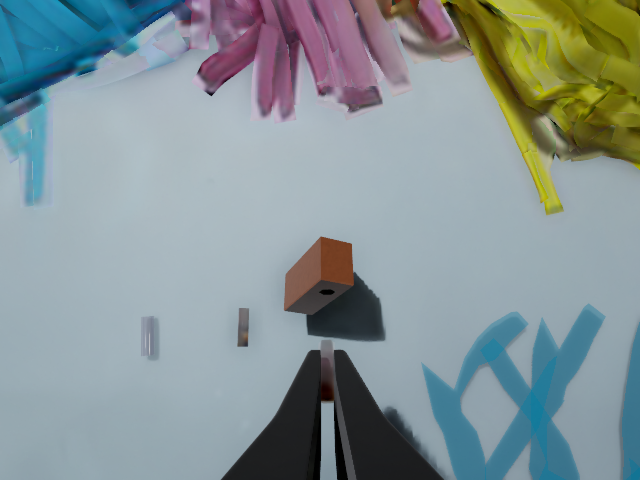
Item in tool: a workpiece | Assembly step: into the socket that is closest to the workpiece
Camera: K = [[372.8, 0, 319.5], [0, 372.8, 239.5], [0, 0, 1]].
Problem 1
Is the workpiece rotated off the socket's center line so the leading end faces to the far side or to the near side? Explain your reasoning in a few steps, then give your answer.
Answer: If it were straight, the workpiece would be seen about 76° from end-on
It's seen about 64° from end-on
Its back end leans 76 - 64 = 12° to the near side, so its leading end points to the far side
Final answer: far side
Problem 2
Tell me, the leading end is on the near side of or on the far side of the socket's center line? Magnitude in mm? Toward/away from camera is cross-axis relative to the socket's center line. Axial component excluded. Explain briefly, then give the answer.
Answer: Leading end at (326, 343), socket at (327, 292)
Gap along the axis ≈ 19.5 mm
Pushed straight in, it lands at (326, 283)
Its miss has a component of 9.0 px to the near side
Scale that way ≈ 1.13 px/mm
Offset = 9.0 / 1.13 = 8.0 mm
Final answer: 8.0 mm to the near side
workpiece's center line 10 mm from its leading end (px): (327, 375)
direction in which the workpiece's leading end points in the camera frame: [0.00, -0.75, 0.66]
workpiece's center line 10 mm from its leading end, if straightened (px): (327, 377)
